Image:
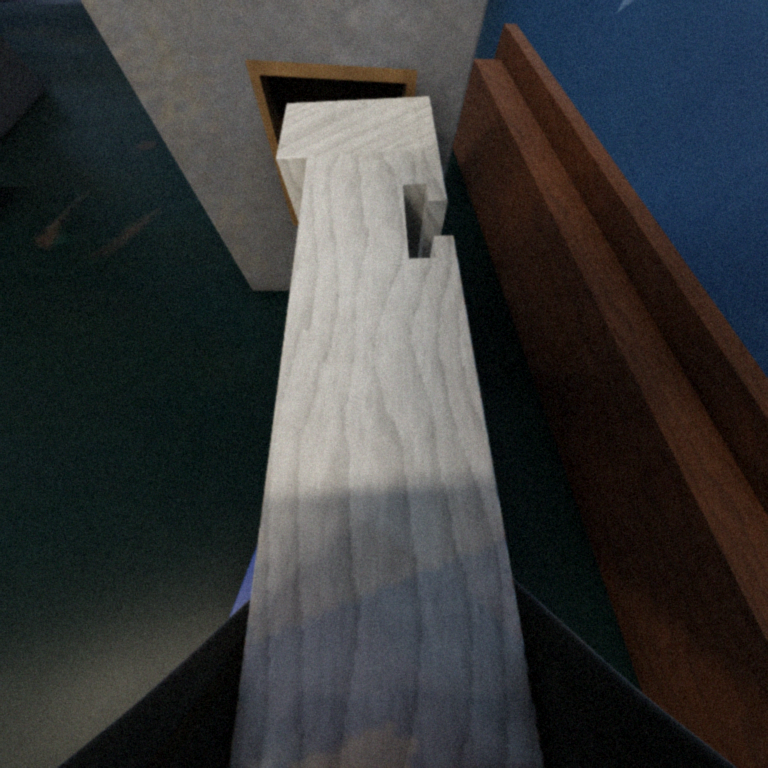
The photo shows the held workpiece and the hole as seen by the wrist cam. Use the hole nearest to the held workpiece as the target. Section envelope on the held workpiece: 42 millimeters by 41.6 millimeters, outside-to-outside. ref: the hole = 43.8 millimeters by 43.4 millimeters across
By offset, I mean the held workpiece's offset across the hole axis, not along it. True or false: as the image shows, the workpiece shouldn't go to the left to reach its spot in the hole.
False
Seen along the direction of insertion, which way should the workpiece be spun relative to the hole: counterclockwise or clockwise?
It should be spun clockwise.
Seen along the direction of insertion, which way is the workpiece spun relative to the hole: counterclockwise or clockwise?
It's spun counterclockwise.
